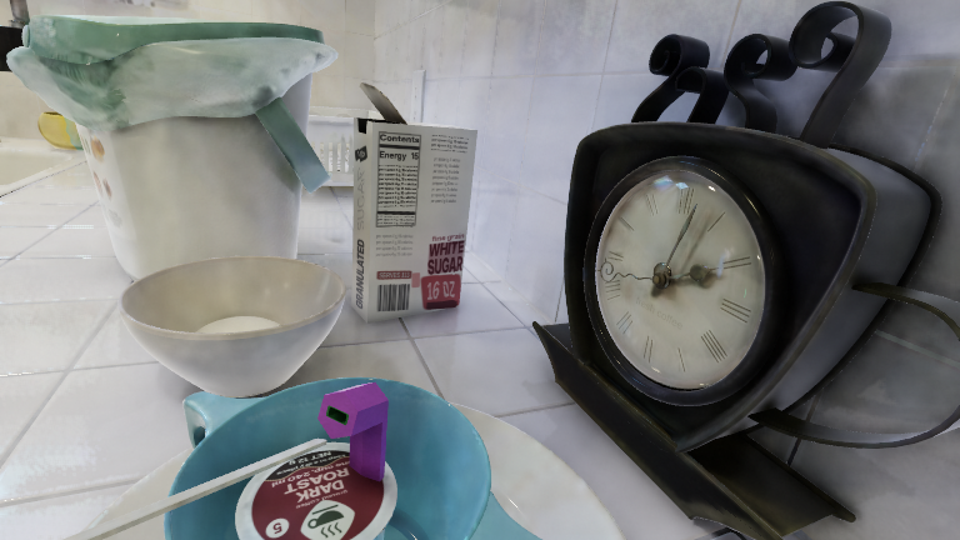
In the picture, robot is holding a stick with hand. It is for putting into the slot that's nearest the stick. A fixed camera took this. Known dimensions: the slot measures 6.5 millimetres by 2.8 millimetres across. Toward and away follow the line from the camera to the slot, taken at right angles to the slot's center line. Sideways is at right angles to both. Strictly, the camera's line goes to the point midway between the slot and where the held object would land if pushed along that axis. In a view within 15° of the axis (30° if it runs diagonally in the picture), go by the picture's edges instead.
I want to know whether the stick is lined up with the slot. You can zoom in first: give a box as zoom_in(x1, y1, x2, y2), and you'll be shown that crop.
zoom_in(220, 370, 380, 530)
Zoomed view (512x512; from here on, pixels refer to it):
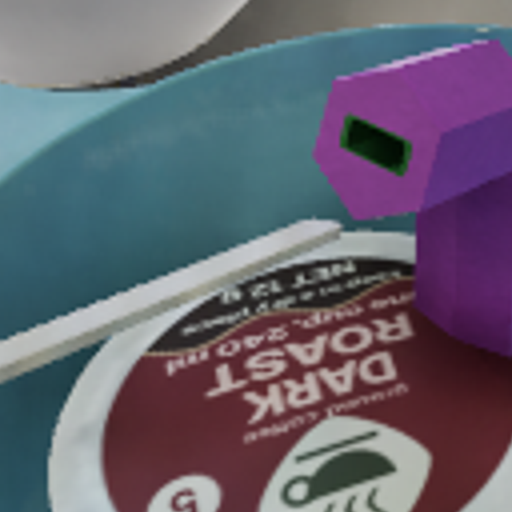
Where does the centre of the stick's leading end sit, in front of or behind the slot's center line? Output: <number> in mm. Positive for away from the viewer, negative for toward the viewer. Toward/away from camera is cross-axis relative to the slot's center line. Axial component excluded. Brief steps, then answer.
Leading end at (326, 227), slot at (375, 144)
Gap along the axis ≈ 0.5 mm
Pushed straight in, it lands at (330, 226)
Its miss has a component of 66.9 px away from the viewer
Scale that way ≈ 8.74 px/mm
Offset = 66.9 / 8.74 = 7.7 mm
=> 7.7
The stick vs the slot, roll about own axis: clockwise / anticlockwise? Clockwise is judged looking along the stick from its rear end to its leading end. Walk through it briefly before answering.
Across its leading end, its midline runs from (326, 221) to (326, 234)
Matched to the slot, that would run from (327, 221) to (324, 234)
So it's rolled about 19° anticlockwise
=> Anticlockwise
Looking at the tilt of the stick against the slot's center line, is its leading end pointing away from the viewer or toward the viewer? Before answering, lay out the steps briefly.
Leading end at (326, 227)
20 mm back along its center line: (143, 302)
If it were straight, that would be at (157, 299)
The difference has a component of 15.7 px away from the viewer
At about 9.51 px/mm, that's 15.7 / 9.51 = 1.7 mm
Its rear end leans asin(1.7 / 20) = 5° that way, so its leading end points toward the viewer
=> Toward
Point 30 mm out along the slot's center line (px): (111, 240)
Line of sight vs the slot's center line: 40°
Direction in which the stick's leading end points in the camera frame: [0.43, 0.04, 0.90]
